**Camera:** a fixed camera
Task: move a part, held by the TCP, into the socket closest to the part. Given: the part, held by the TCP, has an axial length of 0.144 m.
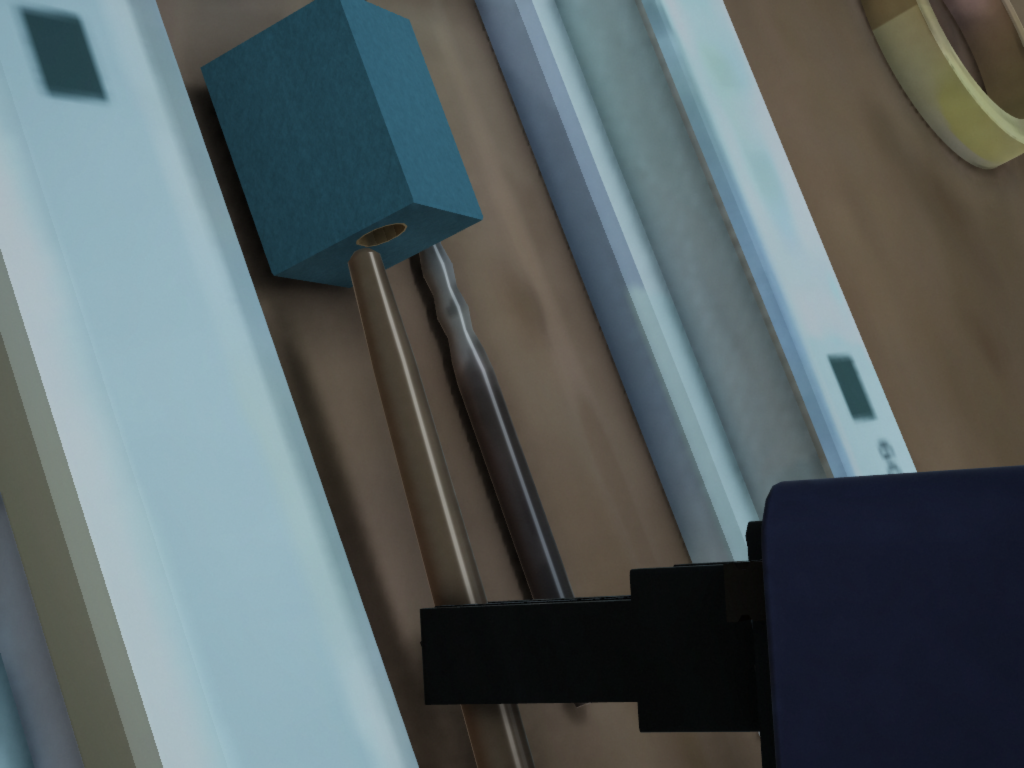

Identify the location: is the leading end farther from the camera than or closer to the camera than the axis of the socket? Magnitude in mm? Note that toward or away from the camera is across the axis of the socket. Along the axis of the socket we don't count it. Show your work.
Leading end at [361, 250], socket at [381, 235]
Gap along the axis ≈ 4.0 mm
Pushed straight in, it lands at [354, 229]
Its miss has a component of 14.6 px closer to the camera
Scale that way ≈ 1.68 px/mm
Offset = 14.6 / 1.68 = 8.7 mm
Answer: Closer, 8.7 mm

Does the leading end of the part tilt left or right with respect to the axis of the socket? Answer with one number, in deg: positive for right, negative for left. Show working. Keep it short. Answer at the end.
Leading end at [361, 250]
50 mm back along its center line: [438, 526]
If it were straight, that would be at [458, 518]
The difference has a component of 21.2 px left
At about 5.92 px/mm, that's 21.2 / 5.92 = 3.6 mm
Its rear end leans asin(3.6 / 50) = 4° that way, so its leading end points right
Answer: 4

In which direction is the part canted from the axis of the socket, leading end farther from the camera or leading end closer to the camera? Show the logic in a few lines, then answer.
Leading end at [361, 250]
50 mm back along its center line: [438, 526]
If it were straight, that would be at [458, 518]
The difference has a component of 1.4 px farther from the camera
At about 0.86 px/mm, that's 1.4 / 0.86 = 1.6 mm
Its rear end leans asin(1.6 / 50) = 2° that way, so its leading end points closer to the camera
Answer: Closer
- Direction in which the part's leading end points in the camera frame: [-0.27, -0.95, 0.17]
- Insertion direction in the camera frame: [-0.34, -0.92, 0.20]
